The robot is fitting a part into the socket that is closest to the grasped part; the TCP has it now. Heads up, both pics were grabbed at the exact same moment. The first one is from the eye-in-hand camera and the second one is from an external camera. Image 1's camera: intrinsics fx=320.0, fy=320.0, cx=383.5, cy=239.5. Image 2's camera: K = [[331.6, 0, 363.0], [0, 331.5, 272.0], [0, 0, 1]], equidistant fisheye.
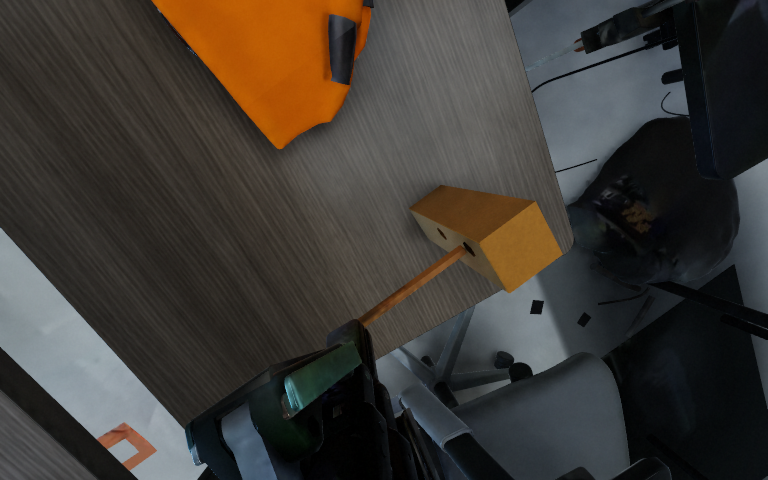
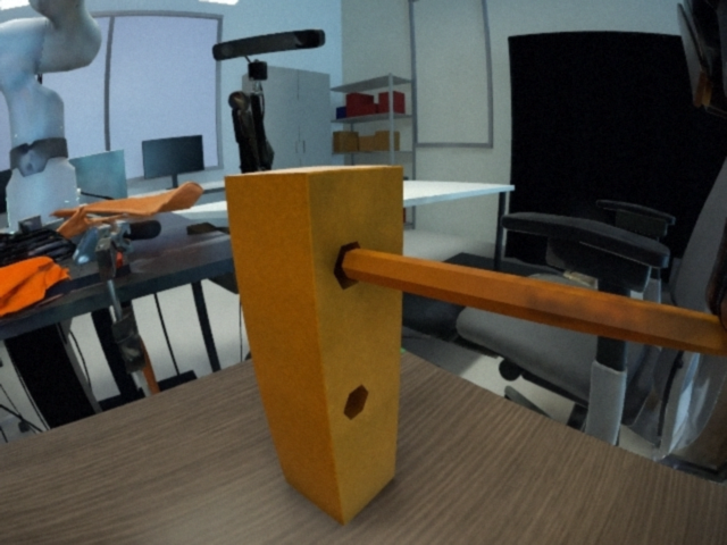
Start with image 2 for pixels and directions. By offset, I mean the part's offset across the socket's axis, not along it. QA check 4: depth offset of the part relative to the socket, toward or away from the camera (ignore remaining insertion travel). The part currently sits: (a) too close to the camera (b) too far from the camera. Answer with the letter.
a
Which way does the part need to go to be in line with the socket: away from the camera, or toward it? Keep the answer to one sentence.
It needs to go away from the camera.
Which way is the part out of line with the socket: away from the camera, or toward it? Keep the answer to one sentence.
It is out of line toward the camera.
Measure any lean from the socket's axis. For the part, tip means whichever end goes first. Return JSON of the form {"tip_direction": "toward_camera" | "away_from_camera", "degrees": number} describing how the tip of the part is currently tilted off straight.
{"tip_direction": "away_from_camera", "degrees": 2.5}
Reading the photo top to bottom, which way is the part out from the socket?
Toward the top
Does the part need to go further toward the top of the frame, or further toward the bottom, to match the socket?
Further toward the bottom
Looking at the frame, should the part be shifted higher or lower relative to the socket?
Lower
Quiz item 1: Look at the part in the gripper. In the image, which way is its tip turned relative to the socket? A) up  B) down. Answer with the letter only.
B
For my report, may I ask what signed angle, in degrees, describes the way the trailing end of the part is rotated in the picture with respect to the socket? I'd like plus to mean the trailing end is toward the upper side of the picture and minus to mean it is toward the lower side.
+2.2°
